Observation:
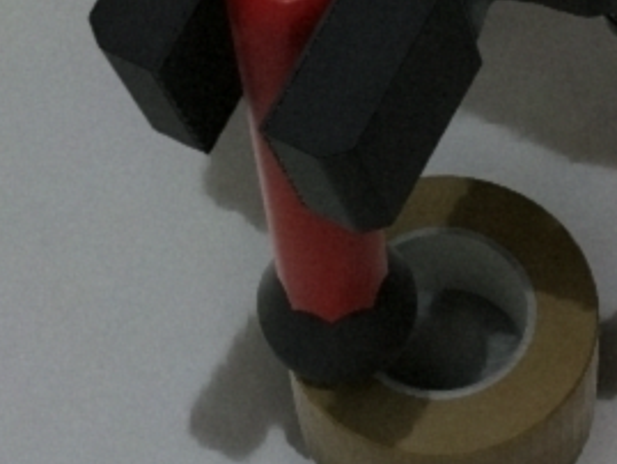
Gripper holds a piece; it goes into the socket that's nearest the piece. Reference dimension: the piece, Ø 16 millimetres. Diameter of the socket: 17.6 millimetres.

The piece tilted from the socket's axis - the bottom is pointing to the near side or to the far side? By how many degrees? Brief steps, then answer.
If it were straight, the piece would be seen about 27° from end-on
It's seen about 28° from end-on
Its back end leans 28 - 27 = 1° to the far side, so its bottom points to the near side
=> Near side, 1 degree
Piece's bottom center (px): (338, 312)
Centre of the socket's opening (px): (439, 311)
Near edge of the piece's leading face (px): (345, 384)
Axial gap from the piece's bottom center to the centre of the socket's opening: 1.6 mm
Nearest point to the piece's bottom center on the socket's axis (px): (439, 304)
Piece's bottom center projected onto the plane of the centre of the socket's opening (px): (339, 319)
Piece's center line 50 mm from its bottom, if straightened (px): (298, 40)
